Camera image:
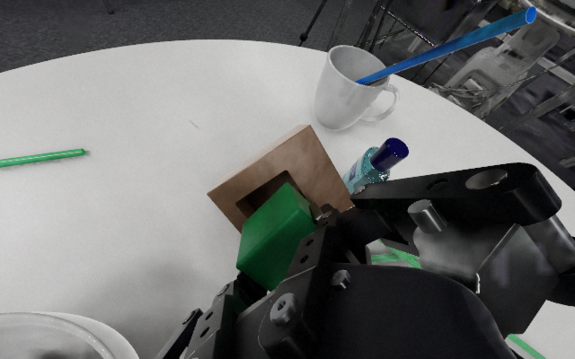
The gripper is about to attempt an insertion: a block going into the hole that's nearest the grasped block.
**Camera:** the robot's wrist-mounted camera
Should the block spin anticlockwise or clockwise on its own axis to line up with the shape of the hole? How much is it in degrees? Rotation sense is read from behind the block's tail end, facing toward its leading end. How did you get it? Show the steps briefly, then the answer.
Across its leading end, its midline runs from (264, 241) to (307, 201)
Matched to the hole, that would run from (261, 237) to (311, 205)
So it's rolled about 11° anticlockwise
=> Clockwise, 11°
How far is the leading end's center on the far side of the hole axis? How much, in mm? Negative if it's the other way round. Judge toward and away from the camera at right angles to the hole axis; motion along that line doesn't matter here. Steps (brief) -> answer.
Leading end at (285, 221), hole at (277, 209)
Gap along the axis ≈ 7.4 mm
Pushed straight in, it lands at (285, 217)
Its miss has a component of 8.9 px further from the camera
Scale that way ≈ 1.07 px/mm
Offset = 8.9 / 1.07 = 8.3 mm
=> 8.3
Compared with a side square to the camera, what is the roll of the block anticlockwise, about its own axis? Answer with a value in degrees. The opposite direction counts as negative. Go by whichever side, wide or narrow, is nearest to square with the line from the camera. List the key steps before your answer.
Across its leading end, its midline runs from (264, 241) to (307, 201)
Square to the camera, that would run from (256, 229) to (314, 213)
So it's rolled about 31° anticlockwise
=> 31
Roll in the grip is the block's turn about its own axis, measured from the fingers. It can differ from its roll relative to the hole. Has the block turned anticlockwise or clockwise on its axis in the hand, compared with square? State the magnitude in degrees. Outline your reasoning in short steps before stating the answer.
Across its leading end, its midline runs from (264, 241) to (307, 201)
Square in the fingers, that would run from (262, 239) to (310, 203)
So it's rolled about 7° anticlockwise
=> Anticlockwise, 7°
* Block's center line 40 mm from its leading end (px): (293, 252)
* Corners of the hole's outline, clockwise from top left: (234, 203), (286, 169), (317, 215), (269, 246)
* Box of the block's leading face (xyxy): [242, 180, 327, 257]
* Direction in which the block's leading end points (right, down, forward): [-0.13, -0.28, 0.95]
